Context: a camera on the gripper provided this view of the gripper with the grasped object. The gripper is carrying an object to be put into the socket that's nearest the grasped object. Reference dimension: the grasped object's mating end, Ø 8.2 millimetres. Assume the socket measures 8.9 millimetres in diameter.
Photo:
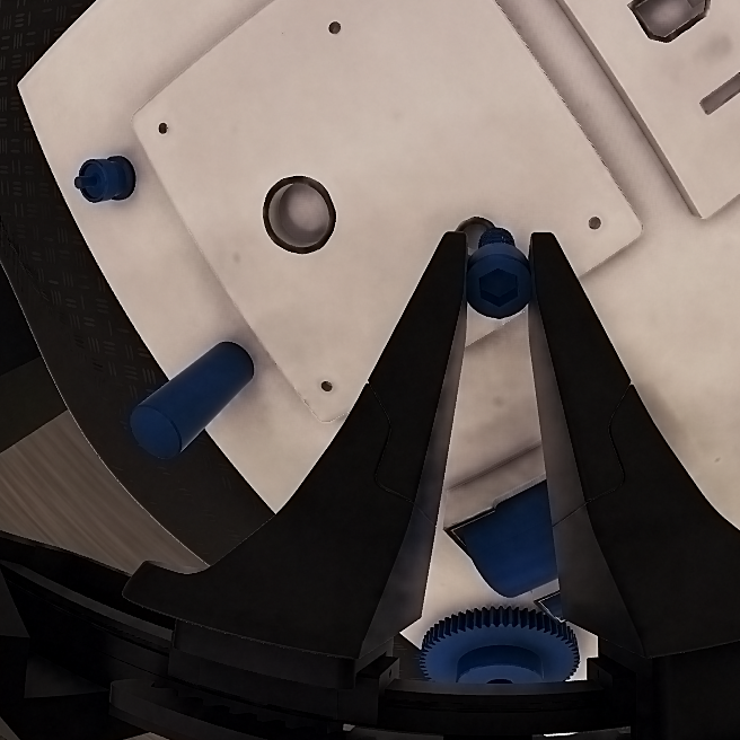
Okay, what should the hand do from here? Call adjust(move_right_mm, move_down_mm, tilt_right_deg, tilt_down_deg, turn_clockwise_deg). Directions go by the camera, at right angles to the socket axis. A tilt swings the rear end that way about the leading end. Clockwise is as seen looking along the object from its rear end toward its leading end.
adjust(-5.1, 2.9, 0, -5, 0)
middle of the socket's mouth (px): (476, 240)
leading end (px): (496, 243)
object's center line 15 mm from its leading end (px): (497, 264)
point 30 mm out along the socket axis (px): (473, 267)

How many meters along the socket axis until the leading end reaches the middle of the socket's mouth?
Can't tell exactly when looking along the axis: probably 0.007 to 0.023 m. A look from the side would settle it.
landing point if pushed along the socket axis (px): (495, 229)
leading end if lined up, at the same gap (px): (474, 256)
